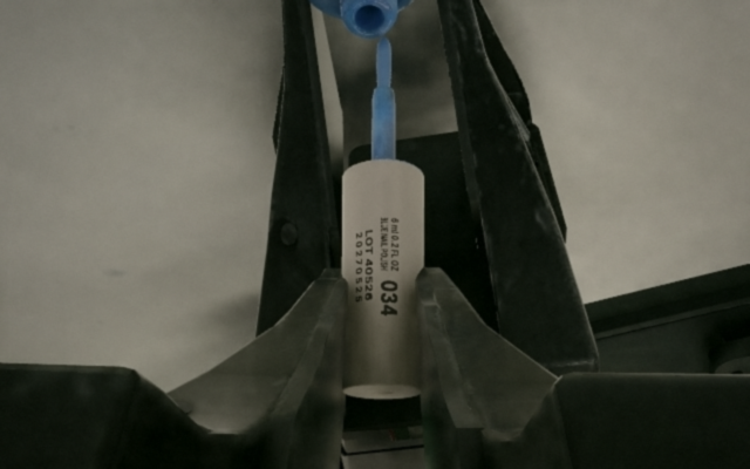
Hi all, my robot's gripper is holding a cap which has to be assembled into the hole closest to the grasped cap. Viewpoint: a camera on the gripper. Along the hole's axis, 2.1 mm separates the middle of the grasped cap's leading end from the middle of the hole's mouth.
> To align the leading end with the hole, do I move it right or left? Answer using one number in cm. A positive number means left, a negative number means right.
0.28
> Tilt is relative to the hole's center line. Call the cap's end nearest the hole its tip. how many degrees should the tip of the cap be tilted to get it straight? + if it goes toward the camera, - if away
-19°
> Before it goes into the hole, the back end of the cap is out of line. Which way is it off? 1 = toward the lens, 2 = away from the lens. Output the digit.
2
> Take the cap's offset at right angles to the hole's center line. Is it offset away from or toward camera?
Away
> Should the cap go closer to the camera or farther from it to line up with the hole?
Closer
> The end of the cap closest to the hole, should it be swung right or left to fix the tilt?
It should be swung left.
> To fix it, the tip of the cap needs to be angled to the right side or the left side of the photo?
It needs to be angled to the left side.
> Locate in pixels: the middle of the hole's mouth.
(369, 18)
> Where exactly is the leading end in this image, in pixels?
(384, 39)
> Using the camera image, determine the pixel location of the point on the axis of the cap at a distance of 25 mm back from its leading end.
(383, 138)
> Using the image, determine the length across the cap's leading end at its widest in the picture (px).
12
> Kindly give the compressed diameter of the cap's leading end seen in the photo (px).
8
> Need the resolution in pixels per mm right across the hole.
4.6
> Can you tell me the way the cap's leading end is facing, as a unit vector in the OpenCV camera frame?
[0.01, -0.93, 0.38]
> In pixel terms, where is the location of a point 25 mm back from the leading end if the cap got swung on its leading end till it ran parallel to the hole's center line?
(390, 111)
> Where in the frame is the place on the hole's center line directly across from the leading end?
(369, 24)
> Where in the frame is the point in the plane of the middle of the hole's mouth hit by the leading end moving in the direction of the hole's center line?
(383, 33)
